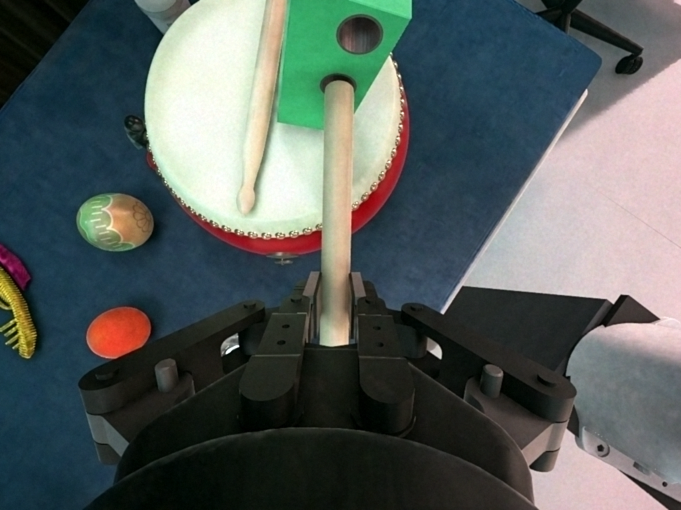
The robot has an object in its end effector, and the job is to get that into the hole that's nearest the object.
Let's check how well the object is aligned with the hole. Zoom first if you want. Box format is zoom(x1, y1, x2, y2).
zoom(260, 40, 410, 190)
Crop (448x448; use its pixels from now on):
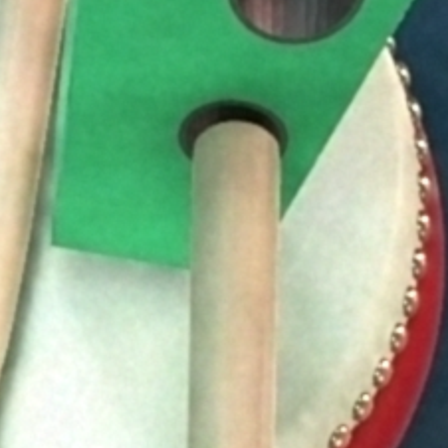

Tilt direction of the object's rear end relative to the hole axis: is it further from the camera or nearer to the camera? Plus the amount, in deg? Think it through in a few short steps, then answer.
Leading end at (236, 138)
50 mm back along its center line: (231, 404)
If it were straight, that would be at (230, 396)
The difference has a component of 9.6 px further from the camera
At about 1.93 px/mm, that's 9.6 / 1.93 = 5.0 mm
Its rear end leans asin(5.0 / 50) = 6° that way, so its leading end points nearer to the camera
=> Further, 6°

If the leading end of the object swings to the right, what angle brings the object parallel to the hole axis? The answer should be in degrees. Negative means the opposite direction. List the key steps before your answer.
Leading end at (236, 138)
50 mm back along its center line: (231, 404)
If it were straight, that would be at (230, 396)
The difference has a component of 1.1 px to the right
At about 5.32 px/mm, that's 1.1 / 5.32 = 0.2 mm
Its rear end leans asin(0.2 / 50) = 0° that way
=> 0

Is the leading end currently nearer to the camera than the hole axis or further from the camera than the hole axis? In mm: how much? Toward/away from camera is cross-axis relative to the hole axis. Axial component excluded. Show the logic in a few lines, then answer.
Leading end at (236, 138), hole at (233, 139)
Gap along the axis ≈ 5.2 mm
Pushed straight in, it lands at (237, 112)
Its miss has a component of 27.7 px nearer to the camera
Scale that way ≈ 3.58 px/mm
Offset = 27.7 / 3.58 = 7.7 mm
=> Nearer, 7.7 mm
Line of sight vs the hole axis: 55°
